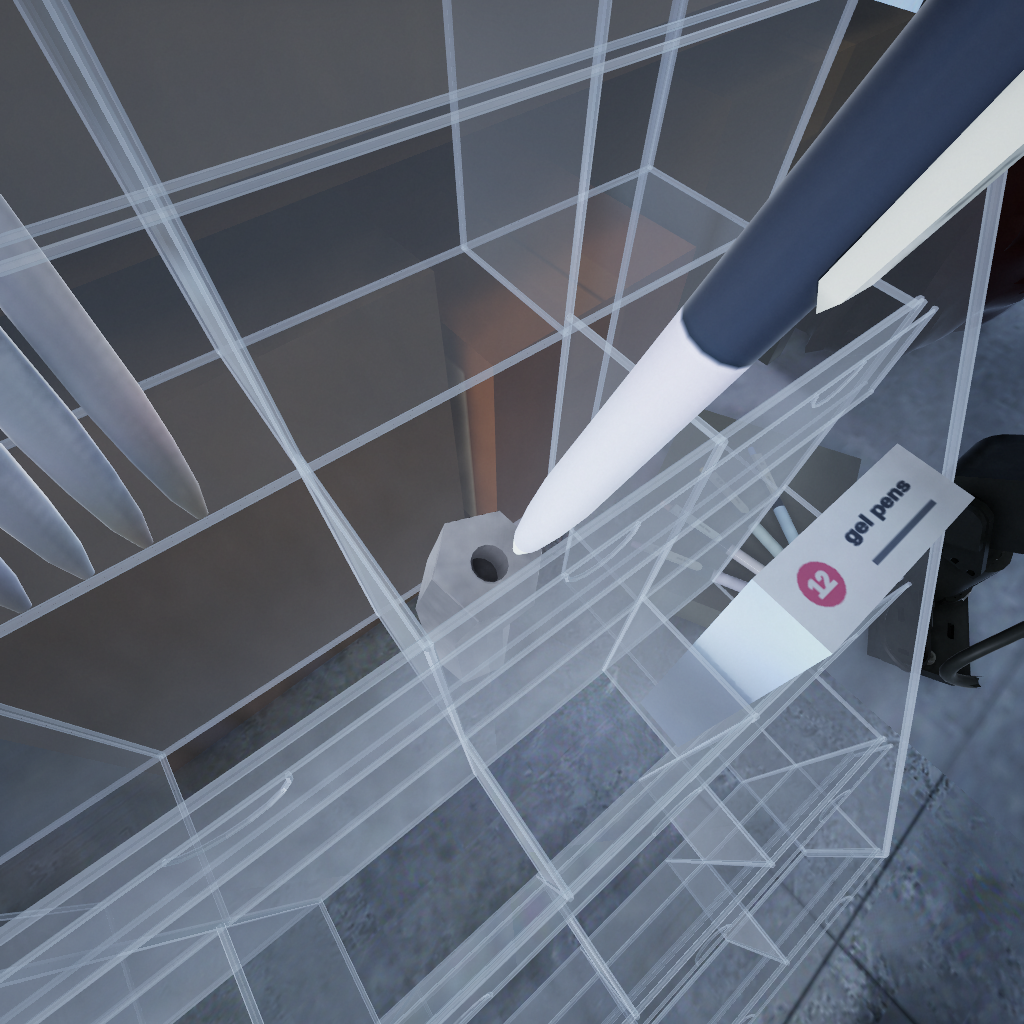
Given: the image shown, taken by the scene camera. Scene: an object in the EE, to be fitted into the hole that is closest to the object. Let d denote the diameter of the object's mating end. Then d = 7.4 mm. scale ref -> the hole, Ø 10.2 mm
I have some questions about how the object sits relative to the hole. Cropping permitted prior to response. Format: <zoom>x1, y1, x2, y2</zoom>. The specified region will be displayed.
<zoom>440, 470, 600, 630</zoom>
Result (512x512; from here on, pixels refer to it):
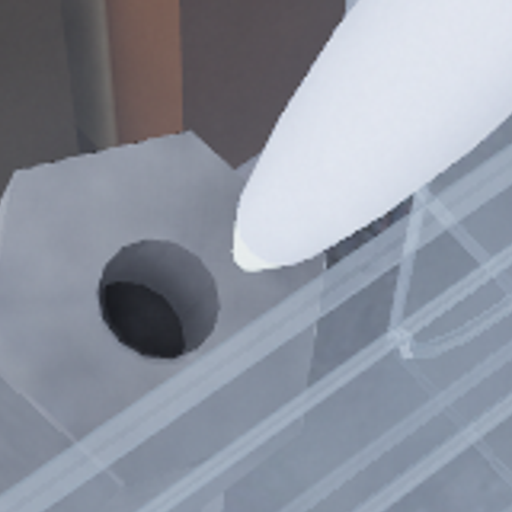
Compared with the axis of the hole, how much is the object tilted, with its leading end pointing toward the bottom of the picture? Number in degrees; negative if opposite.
+1
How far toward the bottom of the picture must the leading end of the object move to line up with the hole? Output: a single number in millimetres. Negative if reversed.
-2.0
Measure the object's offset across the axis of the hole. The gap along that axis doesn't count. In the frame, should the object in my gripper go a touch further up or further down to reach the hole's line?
up
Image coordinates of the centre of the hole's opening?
[159, 298]
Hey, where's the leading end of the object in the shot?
[250, 254]
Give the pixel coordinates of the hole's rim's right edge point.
[220, 304]
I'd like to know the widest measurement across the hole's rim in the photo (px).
126
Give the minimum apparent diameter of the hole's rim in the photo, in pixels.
114
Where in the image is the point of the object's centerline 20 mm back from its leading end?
[352, 142]
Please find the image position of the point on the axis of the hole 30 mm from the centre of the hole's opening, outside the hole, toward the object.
[274, 154]
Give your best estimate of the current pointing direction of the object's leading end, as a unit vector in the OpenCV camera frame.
[-0.31, 0.40, 0.86]
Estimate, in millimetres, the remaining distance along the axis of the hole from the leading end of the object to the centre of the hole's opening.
17.0 mm
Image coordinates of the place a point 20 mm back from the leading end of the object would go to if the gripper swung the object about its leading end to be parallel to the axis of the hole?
[346, 145]
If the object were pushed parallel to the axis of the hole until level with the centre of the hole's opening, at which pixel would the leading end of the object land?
[187, 324]
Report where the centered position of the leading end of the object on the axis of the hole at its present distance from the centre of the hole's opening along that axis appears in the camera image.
[218, 224]
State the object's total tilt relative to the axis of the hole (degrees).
1
